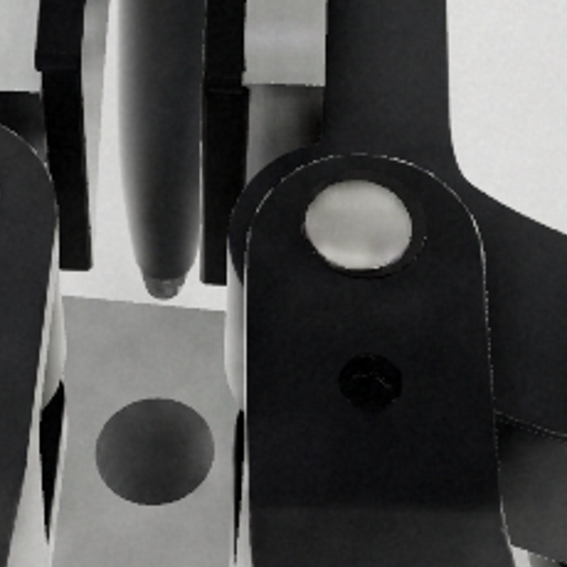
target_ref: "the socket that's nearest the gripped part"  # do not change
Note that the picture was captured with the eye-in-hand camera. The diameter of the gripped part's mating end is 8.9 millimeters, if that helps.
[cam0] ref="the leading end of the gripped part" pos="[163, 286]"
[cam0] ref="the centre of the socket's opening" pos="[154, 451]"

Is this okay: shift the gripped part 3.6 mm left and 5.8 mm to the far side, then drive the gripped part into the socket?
No. That move goes the wrong way. Swing the gripped part's tail end 5 degrees left and 5 degrees to the far side, pivoting on its leading end. Shift the gripped part 3.6 mm left and 5.8 mm to the near side. Then slide it straight in.
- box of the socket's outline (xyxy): [95, 398, 214, 505]
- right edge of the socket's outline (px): [214, 440]
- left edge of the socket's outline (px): [95, 461]
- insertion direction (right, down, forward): [0.07, 0.51, 0.86]
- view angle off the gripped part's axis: 27 degrees
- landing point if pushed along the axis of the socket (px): [181, 395]
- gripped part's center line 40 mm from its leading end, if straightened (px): [122, 23]
